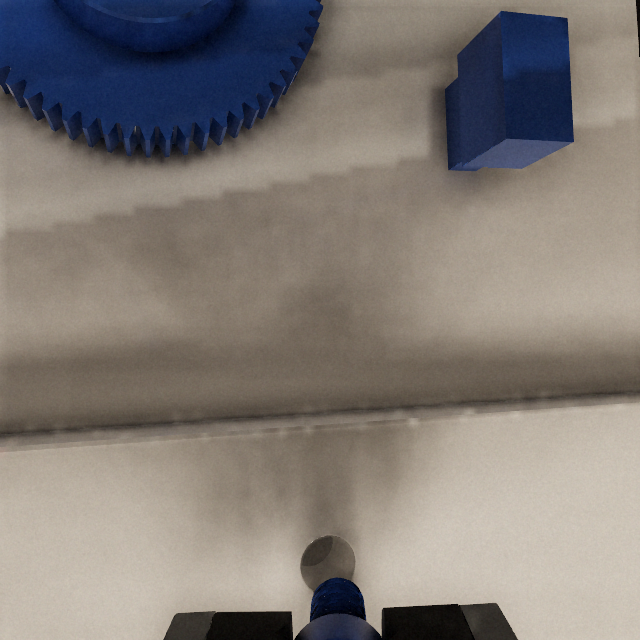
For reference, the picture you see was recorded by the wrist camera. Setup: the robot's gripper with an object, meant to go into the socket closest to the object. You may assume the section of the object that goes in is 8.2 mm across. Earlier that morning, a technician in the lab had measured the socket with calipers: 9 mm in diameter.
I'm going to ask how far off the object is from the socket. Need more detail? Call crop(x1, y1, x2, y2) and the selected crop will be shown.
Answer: crop(230, 450, 420, 640)
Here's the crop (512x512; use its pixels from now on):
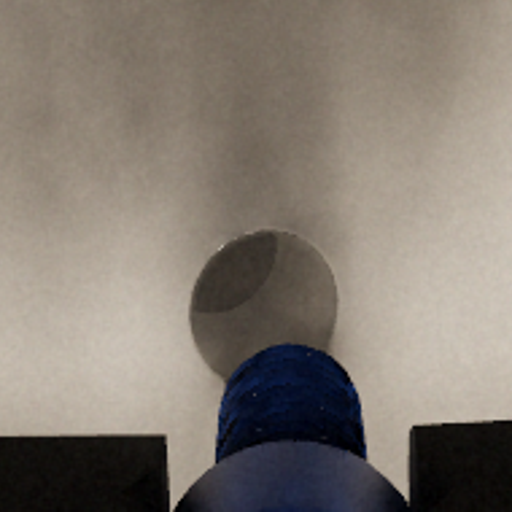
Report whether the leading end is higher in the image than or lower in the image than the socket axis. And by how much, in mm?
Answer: 4.9 mm lower
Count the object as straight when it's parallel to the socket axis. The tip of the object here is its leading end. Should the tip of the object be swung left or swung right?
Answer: It should be swung left.
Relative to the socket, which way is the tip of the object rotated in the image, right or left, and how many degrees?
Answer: Right, 15 degrees
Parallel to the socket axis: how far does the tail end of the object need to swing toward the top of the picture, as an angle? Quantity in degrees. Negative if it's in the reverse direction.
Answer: 0
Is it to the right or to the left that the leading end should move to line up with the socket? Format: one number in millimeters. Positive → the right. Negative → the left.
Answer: -0.6
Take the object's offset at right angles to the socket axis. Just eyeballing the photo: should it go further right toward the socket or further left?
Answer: It should go further left.
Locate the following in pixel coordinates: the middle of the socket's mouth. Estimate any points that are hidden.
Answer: (265, 309)
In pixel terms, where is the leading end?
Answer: (290, 412)
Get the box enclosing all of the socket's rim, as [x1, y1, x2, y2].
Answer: [192, 232, 336, 386]
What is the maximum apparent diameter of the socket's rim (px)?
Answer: 156
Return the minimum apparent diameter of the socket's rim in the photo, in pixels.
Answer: 141
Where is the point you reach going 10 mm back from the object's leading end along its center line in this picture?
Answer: (291, 484)
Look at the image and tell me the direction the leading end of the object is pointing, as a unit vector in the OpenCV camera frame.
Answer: [0.02, 0.06, 1.00]
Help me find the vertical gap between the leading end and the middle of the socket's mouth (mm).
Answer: 3.3
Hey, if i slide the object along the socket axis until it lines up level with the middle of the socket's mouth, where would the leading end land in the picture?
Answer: (275, 392)
